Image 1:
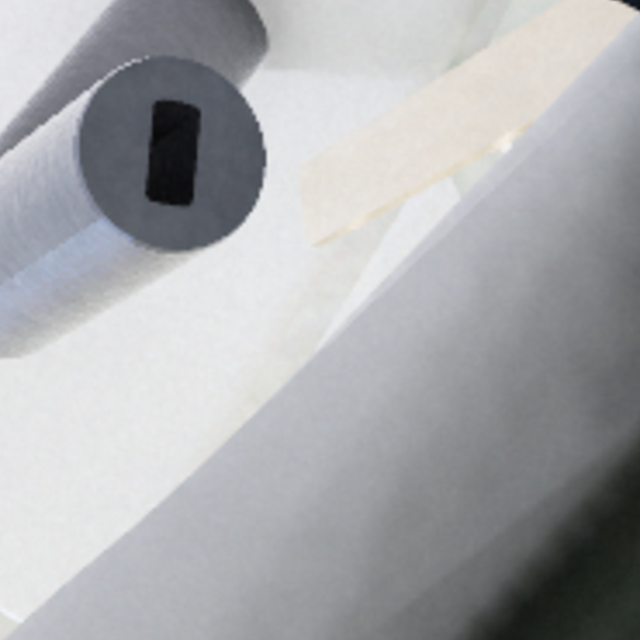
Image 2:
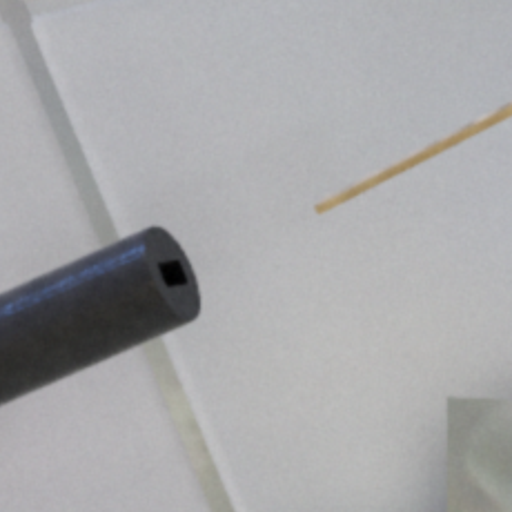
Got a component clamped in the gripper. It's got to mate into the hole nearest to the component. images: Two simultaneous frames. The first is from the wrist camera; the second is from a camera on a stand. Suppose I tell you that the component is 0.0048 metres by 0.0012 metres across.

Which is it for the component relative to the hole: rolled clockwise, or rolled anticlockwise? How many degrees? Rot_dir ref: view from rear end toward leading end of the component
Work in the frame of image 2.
13° anticlockwise
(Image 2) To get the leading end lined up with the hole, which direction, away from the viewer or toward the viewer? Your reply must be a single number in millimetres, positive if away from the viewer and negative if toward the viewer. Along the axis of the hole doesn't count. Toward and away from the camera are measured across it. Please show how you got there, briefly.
Image 2: leading end at (320, 206), hole at (172, 273)
Image 1: leading end at (311, 206), hole at (173, 153)
Let g be the gap along the axis, d the offset away from image 2's camera, and s the offset downward in image 2
s ≈ -0.1 mm
In image 2 it looks 19.0 mm out along the axis: 0.92 g + 0.39 d = 19.0
In image 1 it looks 6.8 mm across the axis (down is positive): -0.81 d + 0.58 s = 6.8
Solving: g = 24.2 mm, d = -8.5 mm
So: 8.5
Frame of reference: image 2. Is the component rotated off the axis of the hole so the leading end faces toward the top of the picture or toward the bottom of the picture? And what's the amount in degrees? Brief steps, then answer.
Leading end at (320, 206)
20 mm back along its center line: (461, 134)
If it were straight, that would be at (466, 141)
The difference has a component of 9.0 px toward the top of the picture
At about 8.57 px/mm, that's 9.0 / 8.57 = 1.1 mm
Its rear end leans asin(1.1 / 20) = 3° that way, so its leading end points toward the bottom of the picture
So: 3° down
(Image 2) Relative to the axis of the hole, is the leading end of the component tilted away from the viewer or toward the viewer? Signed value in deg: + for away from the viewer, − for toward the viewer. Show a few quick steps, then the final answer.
Leading end at (320, 206)
20 mm back along its center line: (461, 134)
If it were straight, that would be at (466, 141)
The difference has a component of 1.7 px toward the viewer
At about 2.9 px/mm, that's 1.7 / 2.9 = 0.6 mm
Its rear end leans asin(0.6 / 20) = 2° that way, so its leading end points away from the viewer
So: 2
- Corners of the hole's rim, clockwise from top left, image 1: (154, 97), (201, 105), (192, 208), (144, 200)
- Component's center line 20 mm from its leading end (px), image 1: (429, 136)
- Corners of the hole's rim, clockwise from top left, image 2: (156, 263), (179, 259), (188, 283), (166, 287)
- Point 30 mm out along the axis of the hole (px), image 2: (385, 178)
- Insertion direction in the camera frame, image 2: [-0.87, 0.38, 0.31]
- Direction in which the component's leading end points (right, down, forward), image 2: [-0.84, 0.42, 0.34]
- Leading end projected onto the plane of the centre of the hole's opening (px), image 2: (146, 283)
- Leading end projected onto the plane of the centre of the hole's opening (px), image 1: (173, 287)
